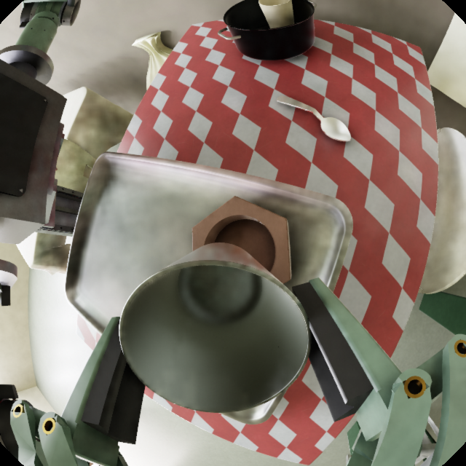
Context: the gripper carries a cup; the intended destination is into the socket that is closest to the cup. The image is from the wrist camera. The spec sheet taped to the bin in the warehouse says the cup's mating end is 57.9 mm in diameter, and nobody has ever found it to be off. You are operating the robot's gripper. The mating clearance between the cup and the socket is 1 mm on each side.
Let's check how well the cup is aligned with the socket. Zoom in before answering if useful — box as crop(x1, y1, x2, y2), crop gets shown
crop(70, 180, 300, 410)
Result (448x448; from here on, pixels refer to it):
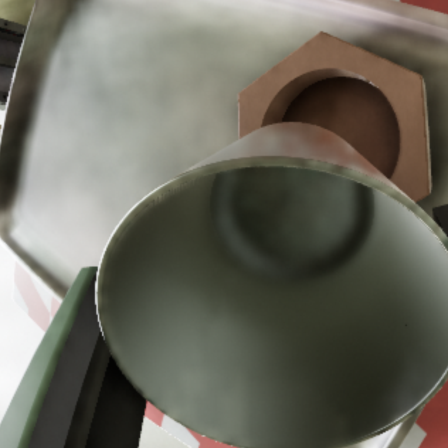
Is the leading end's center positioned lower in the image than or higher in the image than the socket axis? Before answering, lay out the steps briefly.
Leading end at (292, 201), socket at (326, 141)
Gap along the axis ≈ 32.1 mm
Pushed straight in, it lands at (320, 191)
Its miss has a component of 49.1 px down in the image
Scale that way ≈ 2.45 px/mm
Offset = 49.1 / 2.45 = 20.0 mm
=> Lower
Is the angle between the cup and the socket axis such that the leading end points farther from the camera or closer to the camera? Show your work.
Leading end at (292, 201)
50 mm back along its center line: (285, 275)
If it were straight, that would be at (215, 225)
The difference has a component of 53.3 px closer to the camera
At about 3.92 px/mm, that's 53.3 / 3.92 = 13.6 mm
Its back end leans asin(13.6 / 50) = 16° that way, so its leading end points farther from the camera
=> Farther
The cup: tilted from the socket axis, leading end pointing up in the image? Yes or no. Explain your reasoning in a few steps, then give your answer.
Leading end at (292, 201)
50 mm back along its center line: (285, 275)
If it were straight, that would be at (215, 225)
The difference has a component of 57.1 px down in the image
At about 4.31 px/mm, that's 57.1 / 4.31 = 13.2 mm
Its back end leans asin(13.2 / 50) = 15° that way, so its leading end points up in the image
=> Yes
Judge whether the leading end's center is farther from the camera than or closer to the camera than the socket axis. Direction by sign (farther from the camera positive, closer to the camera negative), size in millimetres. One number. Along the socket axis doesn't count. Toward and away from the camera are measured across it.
5.9
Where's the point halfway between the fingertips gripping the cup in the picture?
(282, 251)
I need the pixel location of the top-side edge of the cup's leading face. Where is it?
(279, 122)
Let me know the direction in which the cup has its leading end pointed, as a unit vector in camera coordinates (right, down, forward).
[-0.02, -0.12, 0.99]
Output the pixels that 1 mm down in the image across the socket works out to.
2.5
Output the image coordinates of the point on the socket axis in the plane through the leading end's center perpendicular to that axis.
(300, 139)
